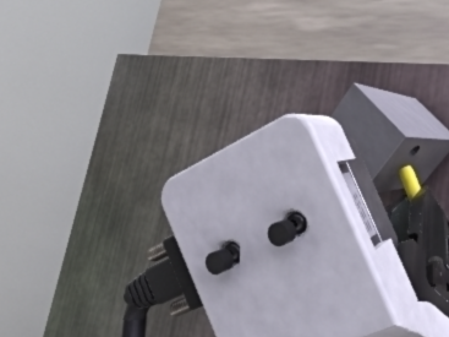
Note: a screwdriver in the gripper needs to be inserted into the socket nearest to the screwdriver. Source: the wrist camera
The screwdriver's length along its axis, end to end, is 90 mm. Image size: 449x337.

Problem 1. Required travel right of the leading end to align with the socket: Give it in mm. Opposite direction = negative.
10
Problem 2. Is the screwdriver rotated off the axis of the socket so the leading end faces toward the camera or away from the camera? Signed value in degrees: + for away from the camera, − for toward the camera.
-9
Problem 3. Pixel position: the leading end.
[404, 168]
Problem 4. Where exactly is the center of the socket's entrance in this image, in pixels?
[413, 151]
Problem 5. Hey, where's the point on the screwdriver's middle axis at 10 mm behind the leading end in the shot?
[411, 184]
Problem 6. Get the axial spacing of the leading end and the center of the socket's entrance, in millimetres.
4 mm
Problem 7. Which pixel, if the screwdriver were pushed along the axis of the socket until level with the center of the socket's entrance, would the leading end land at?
[400, 163]
